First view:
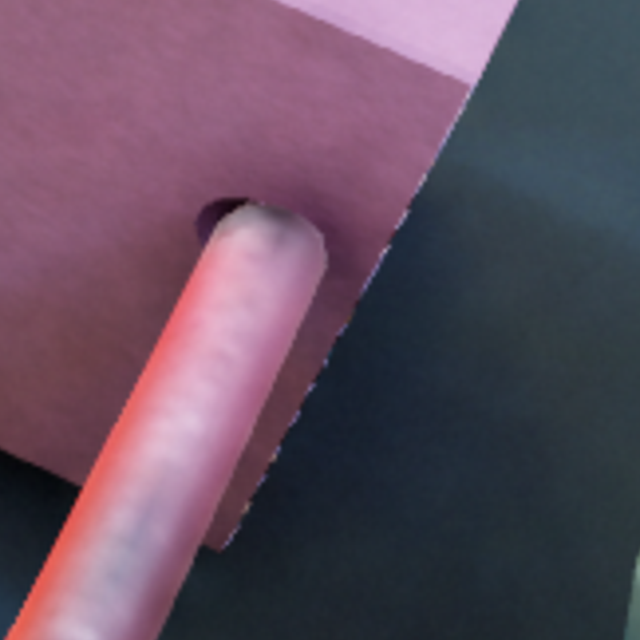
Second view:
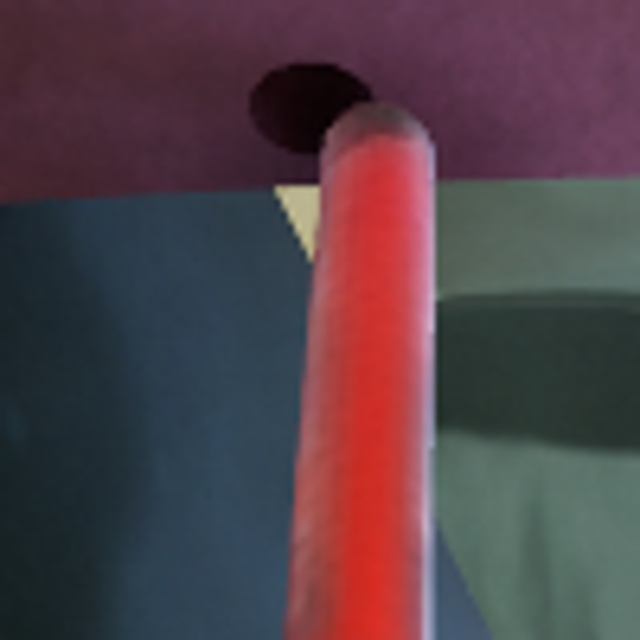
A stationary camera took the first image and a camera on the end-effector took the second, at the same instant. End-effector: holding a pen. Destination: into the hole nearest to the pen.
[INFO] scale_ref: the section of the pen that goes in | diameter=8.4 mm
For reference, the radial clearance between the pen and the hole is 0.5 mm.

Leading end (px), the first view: (280, 229)
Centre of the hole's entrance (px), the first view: (258, 243)
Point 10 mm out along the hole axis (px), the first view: (203, 352)
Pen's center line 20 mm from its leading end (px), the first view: (169, 458)
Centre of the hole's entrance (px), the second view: (312, 109)
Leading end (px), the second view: (378, 130)
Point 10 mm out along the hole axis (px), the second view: (304, 204)
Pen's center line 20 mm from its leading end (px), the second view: (369, 335)
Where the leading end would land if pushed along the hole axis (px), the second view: (379, 116)
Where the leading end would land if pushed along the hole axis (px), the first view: (288, 212)

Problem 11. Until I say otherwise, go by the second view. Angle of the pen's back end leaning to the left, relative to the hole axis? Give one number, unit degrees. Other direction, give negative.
0
